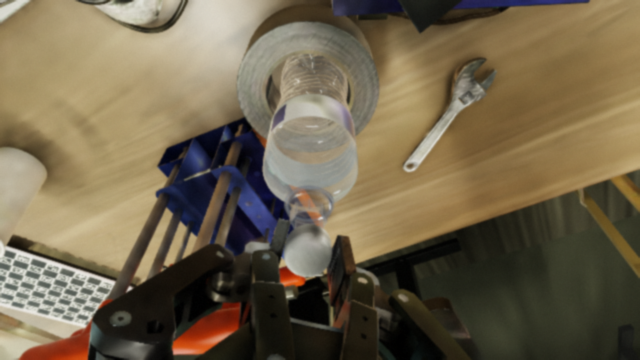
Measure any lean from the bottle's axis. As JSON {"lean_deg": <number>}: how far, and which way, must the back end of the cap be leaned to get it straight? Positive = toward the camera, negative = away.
{"lean_deg": -26}
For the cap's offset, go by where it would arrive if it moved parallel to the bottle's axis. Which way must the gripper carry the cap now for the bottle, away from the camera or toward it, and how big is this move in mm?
Toward the camera, 8.5 mm.
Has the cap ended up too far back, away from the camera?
Yes
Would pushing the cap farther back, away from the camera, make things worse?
Yes
